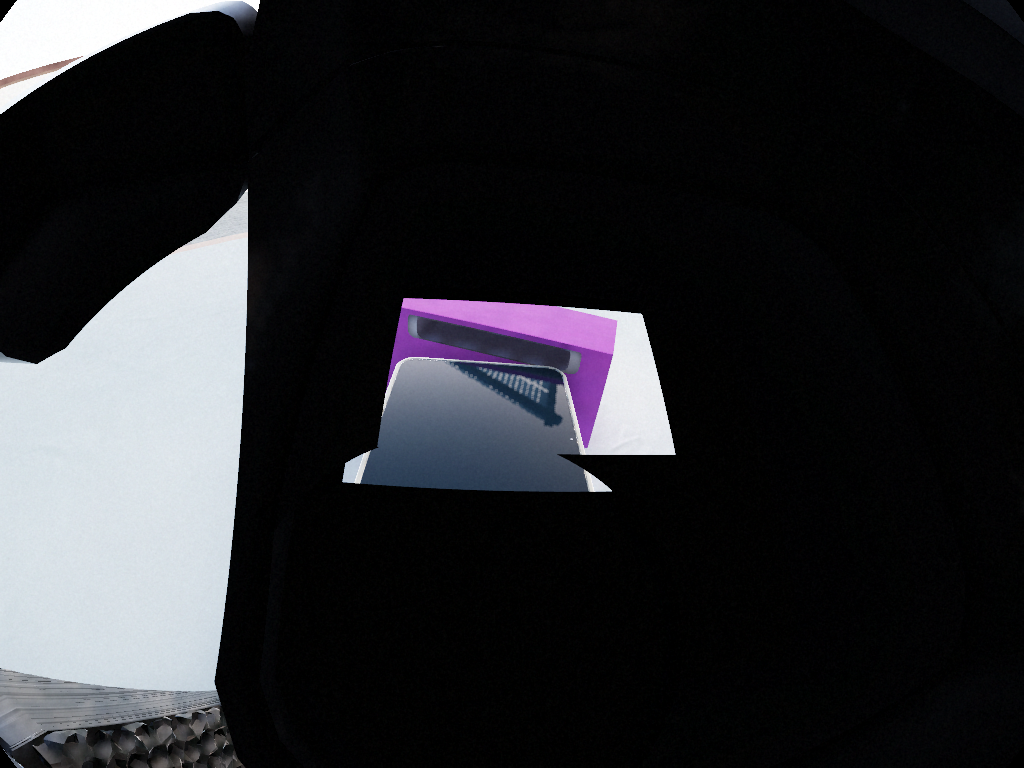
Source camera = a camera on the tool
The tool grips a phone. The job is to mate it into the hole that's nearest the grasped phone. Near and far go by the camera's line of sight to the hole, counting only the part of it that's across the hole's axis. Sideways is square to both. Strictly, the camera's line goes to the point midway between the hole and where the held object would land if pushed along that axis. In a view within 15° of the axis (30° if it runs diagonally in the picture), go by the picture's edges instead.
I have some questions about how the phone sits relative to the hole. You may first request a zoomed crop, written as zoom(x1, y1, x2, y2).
zoom(340, 220, 680, 560)
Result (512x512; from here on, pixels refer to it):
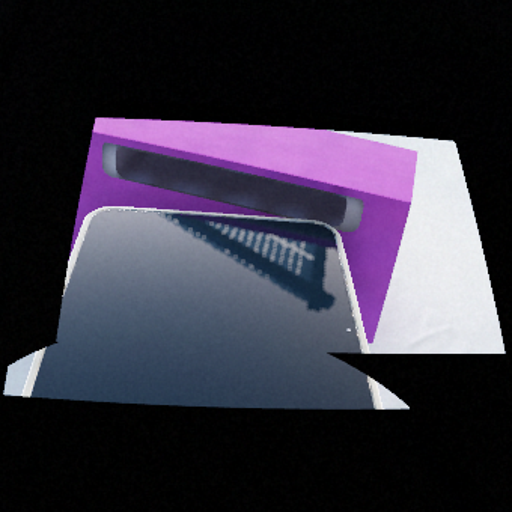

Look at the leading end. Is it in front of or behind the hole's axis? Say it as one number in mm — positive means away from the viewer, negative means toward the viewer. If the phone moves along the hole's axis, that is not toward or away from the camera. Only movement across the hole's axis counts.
7

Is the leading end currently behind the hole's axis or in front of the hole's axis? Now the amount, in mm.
behind, 7 mm

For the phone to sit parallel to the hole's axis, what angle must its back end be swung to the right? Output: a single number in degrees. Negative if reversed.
-16
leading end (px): x=212, y=224
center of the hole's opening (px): x=225, y=185
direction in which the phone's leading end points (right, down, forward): [-0.03, -0.54, 0.84]
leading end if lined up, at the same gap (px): x=213, y=202
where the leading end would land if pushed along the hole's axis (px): x=225, y=207
